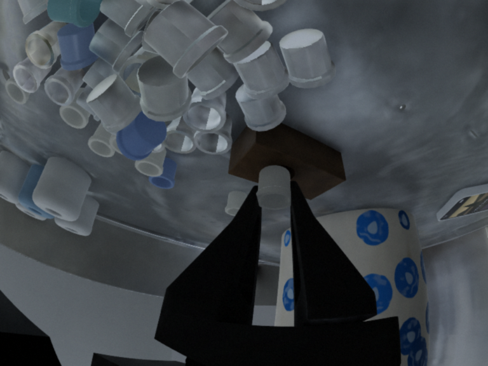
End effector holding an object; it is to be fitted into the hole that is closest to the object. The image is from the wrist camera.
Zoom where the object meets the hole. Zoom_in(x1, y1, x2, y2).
zoom_in(230, 140, 330, 240)
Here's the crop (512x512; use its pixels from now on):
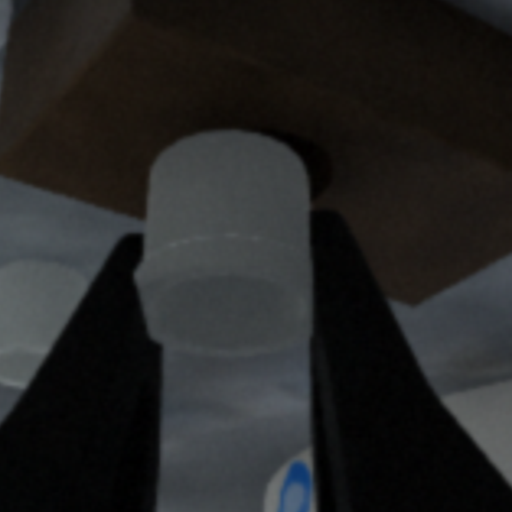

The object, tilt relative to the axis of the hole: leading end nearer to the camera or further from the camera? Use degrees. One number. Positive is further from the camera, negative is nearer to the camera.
3

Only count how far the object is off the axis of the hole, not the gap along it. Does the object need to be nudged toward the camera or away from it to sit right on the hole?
Away from it

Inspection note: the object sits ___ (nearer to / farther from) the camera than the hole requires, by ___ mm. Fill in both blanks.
Nearer to, 3.8 mm

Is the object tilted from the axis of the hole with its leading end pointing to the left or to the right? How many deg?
0°
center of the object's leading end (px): (228, 175)
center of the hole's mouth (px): (251, 174)
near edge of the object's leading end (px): (227, 126)
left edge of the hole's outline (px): (169, 174)
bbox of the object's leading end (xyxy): [150, 127, 306, 217]
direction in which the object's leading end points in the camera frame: [0.08, -0.84, 0.54]
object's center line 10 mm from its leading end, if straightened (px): (228, 257)
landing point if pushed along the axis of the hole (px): (228, 155)
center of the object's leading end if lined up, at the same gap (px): (252, 193)
